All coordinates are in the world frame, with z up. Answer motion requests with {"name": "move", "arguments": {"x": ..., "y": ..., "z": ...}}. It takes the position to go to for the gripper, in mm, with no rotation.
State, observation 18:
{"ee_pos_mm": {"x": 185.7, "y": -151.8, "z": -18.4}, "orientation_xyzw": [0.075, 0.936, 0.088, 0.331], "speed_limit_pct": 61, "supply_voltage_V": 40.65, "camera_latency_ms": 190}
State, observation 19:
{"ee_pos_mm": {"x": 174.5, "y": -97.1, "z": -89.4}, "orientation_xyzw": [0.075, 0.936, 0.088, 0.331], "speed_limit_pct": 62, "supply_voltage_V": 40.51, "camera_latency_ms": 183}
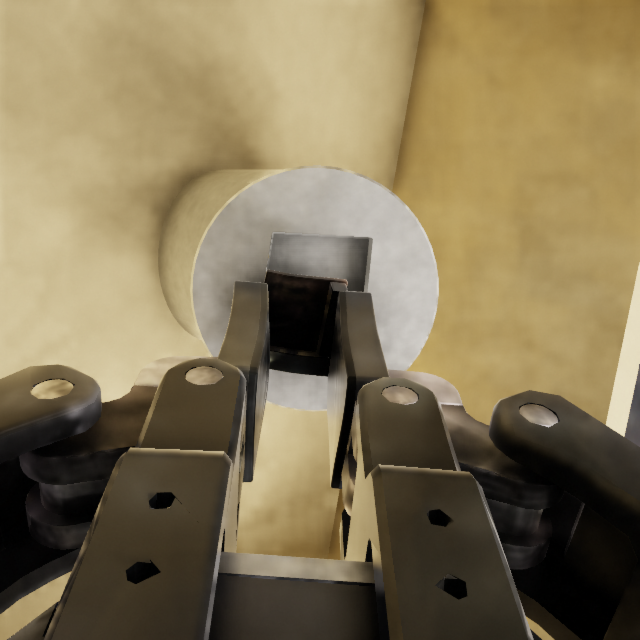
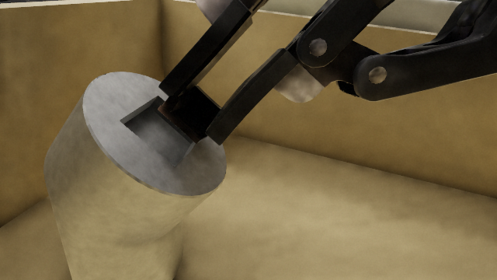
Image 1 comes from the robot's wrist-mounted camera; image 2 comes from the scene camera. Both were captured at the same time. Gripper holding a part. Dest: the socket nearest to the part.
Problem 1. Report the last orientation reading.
[0.075, 0.936, 0.088, 0.331]
